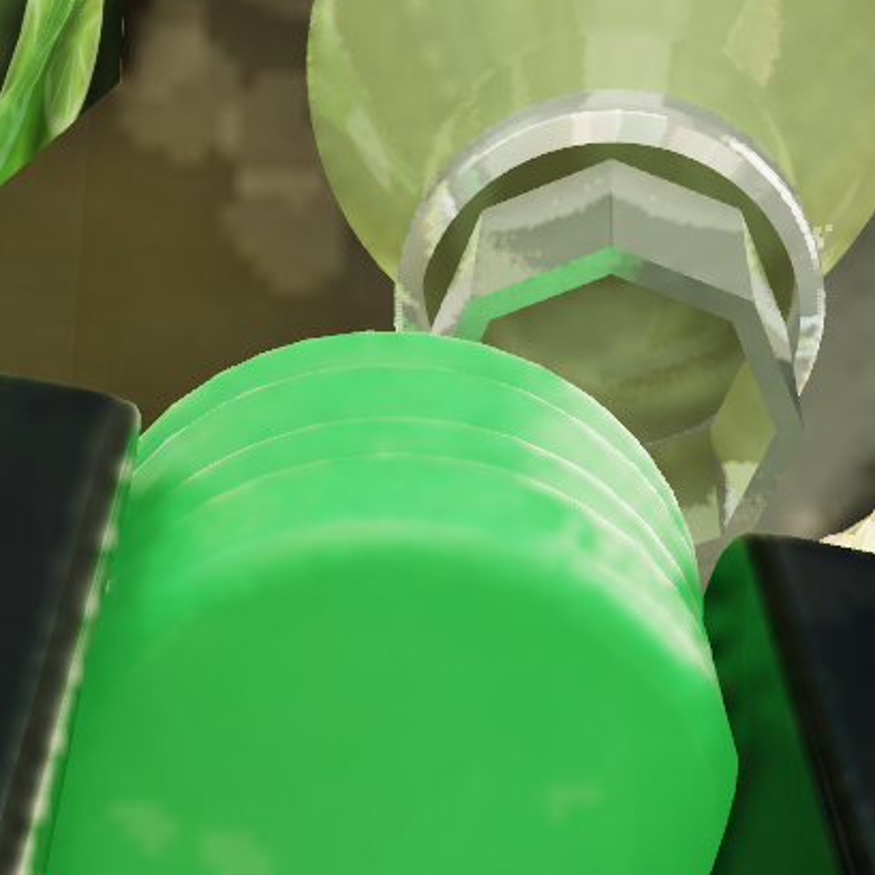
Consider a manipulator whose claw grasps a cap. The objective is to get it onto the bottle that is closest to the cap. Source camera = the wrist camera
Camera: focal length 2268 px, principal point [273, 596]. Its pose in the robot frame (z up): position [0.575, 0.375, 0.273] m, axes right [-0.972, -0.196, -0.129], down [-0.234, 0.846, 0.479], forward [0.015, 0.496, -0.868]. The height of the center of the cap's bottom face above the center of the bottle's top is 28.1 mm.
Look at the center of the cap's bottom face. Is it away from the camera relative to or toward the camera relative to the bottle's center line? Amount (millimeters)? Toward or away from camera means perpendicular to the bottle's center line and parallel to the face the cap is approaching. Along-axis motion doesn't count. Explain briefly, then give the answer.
Leading end at [385, 597], bottle at [606, 430]
Gap along the axis ≈ 28.1 mm
Pushed straight on, it lands at [431, 344]
Its miss has a component of 71.6 px toward the camera
Scale that way ≈ 17.28 px/mm
Offset = 71.6 / 17.28 = 4.1 mm
So: Toward, 4.1 mm
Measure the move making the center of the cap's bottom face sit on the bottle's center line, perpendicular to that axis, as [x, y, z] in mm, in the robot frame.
[-10.3, 2.4, 0.0]
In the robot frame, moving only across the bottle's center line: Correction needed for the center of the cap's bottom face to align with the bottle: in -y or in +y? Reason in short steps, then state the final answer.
Move right ≈ 9.7 mm, along [-0.99, -0.17, 0.00]
Move away from the camera ≈ 4.1 mm, along [-0.17, 0.99, 0.00]
y: 9.7 × -0.17 + 4.1 × 0.99 = 2.4 mm
So: +y
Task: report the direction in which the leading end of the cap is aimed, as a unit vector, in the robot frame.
[0.08, 0.01, -1.00]
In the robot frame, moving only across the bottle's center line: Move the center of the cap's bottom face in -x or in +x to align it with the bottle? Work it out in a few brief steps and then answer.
Move right ≈ 9.7 mm, along [-0.99, -0.17, 0.00]
Move away from the camera ≈ 4.1 mm, along [-0.17, 0.99, 0.00]
x: 9.7 × -0.99 + 4.1 × -0.17 = -10.3 mm
So: -x
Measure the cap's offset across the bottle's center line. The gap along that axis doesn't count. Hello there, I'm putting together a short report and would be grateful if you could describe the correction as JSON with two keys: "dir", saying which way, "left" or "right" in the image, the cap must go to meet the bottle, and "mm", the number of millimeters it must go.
{"dir": "right", "mm": 9.7}
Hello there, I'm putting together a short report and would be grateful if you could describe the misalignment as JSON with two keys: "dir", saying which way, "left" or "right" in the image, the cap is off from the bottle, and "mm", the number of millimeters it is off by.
{"dir": "left", "mm": 9.7}
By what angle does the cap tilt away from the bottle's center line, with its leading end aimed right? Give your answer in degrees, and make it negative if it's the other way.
-5
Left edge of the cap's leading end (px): [85, 584]
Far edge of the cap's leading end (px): [371, 844]
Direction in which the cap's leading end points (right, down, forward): [0.05, -0.49, 0.87]
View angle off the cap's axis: 29°
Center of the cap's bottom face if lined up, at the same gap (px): [605, 701]
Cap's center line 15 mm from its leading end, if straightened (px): [350, 794]
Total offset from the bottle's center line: 10.5 mm
